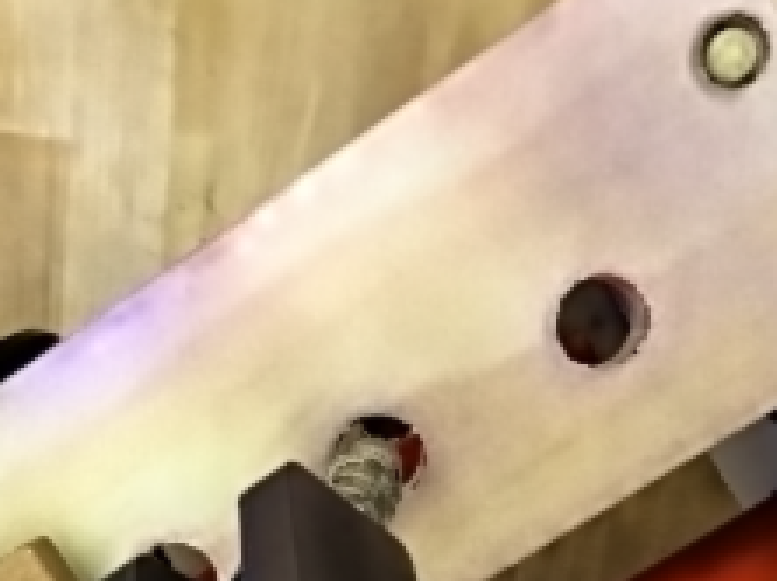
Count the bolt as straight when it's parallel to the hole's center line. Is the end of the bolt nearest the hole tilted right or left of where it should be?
right
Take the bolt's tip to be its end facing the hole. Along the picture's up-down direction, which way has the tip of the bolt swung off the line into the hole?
Upward
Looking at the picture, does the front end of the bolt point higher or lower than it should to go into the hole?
higher
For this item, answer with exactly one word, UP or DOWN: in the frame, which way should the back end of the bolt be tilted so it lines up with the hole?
UP
